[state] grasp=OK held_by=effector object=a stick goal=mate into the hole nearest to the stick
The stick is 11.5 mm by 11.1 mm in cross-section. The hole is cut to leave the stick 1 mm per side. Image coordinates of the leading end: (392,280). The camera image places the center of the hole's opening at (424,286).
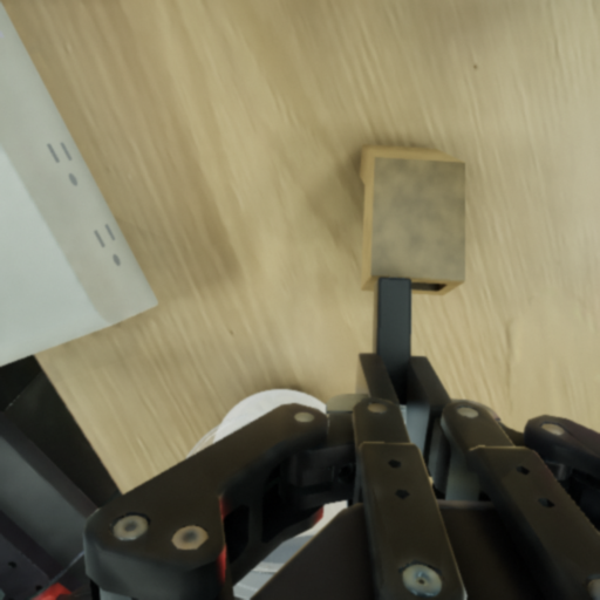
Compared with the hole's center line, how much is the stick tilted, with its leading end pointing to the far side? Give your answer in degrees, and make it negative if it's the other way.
0
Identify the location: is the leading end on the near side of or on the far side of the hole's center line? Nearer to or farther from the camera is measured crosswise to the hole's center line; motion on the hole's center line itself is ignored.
near side
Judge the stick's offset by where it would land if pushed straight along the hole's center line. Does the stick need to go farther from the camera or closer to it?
Farther from the camera, by 15 mm.
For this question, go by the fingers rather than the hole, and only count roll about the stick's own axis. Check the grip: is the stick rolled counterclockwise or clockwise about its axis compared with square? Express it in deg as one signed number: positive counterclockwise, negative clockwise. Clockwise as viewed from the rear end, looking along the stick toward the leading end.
1
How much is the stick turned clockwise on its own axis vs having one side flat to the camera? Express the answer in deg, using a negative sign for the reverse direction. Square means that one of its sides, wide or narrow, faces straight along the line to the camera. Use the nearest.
10
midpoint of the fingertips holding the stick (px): (389,381)
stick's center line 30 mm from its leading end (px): (391,368)
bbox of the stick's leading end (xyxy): [373, 275, 412, 284]
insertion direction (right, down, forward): [0.06, -0.98, 0.18]
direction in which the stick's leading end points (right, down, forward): [0.05, -0.98, 0.18]
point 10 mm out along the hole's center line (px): (424,313)
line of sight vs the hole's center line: 78°
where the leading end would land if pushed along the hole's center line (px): (392,277)
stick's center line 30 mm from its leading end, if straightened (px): (390,368)
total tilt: 0°
